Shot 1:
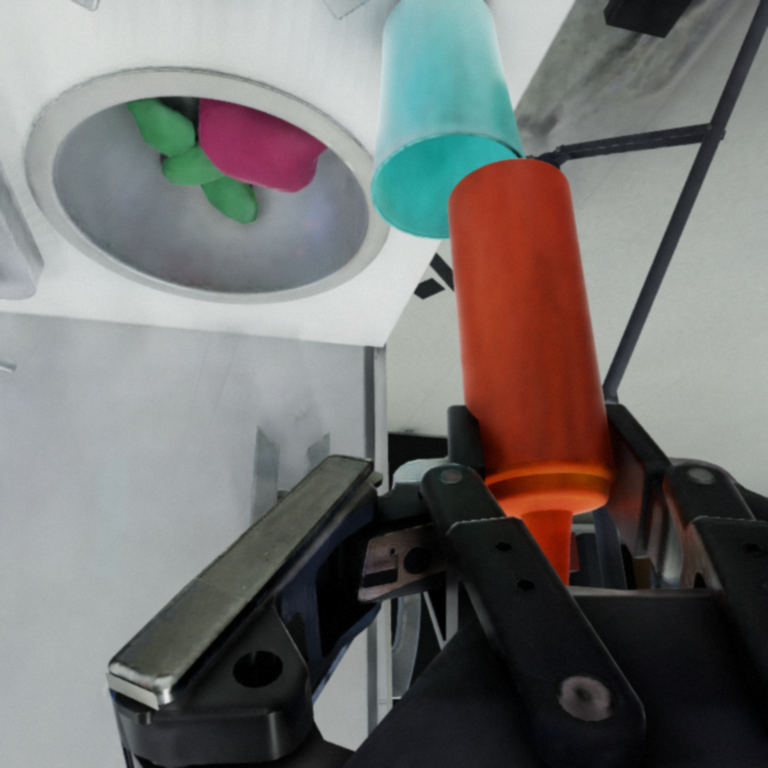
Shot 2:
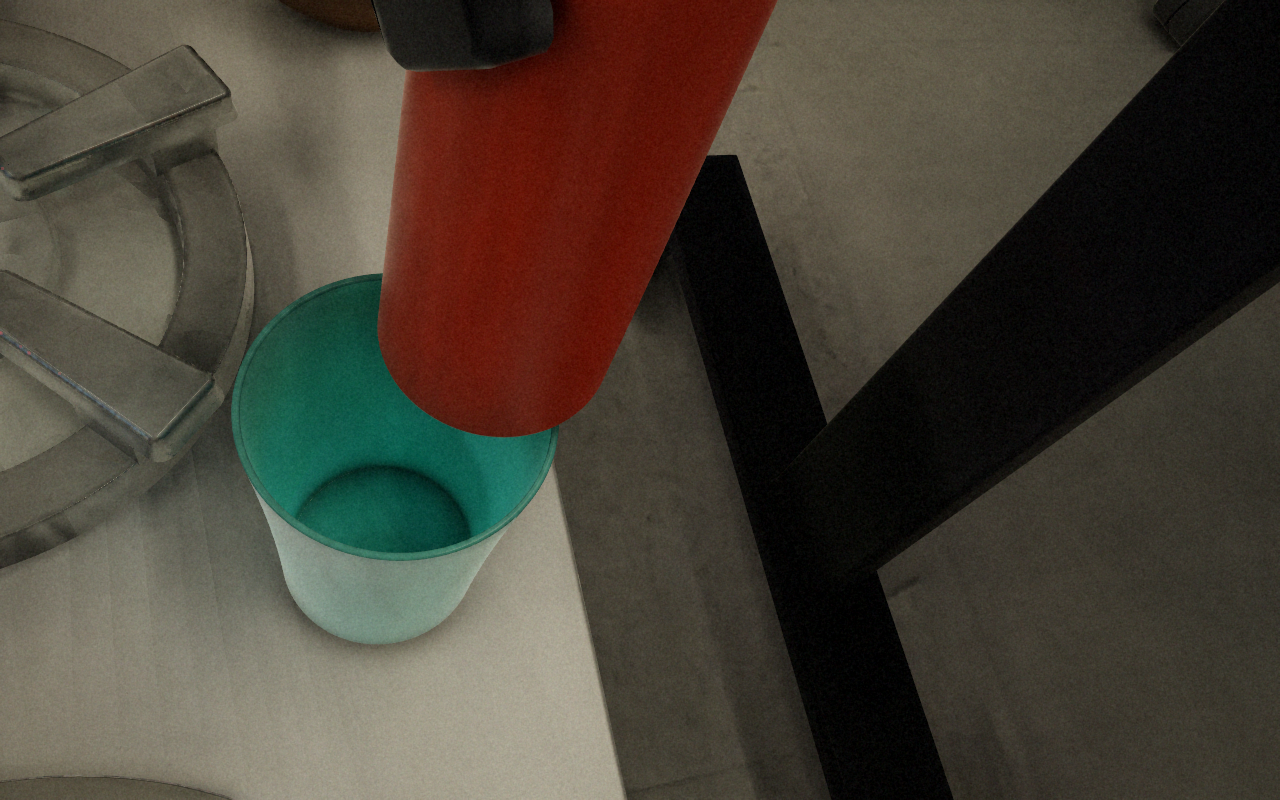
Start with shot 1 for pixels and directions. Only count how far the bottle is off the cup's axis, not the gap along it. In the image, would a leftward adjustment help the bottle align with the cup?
Yes
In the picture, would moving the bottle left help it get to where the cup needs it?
Yes
